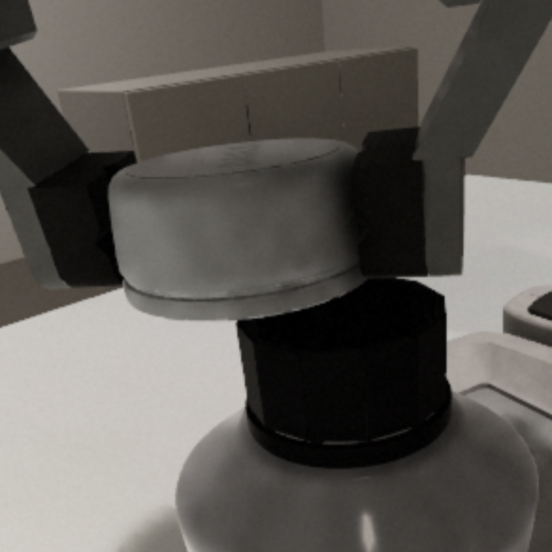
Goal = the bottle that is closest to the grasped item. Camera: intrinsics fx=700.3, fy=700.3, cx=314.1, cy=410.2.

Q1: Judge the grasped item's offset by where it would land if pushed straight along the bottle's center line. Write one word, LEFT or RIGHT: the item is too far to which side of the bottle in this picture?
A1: LEFT
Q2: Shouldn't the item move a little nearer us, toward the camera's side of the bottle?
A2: Yes
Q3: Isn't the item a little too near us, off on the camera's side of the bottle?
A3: No
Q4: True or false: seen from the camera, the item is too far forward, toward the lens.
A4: False
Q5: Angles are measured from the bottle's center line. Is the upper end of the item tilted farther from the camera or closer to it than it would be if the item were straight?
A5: farther
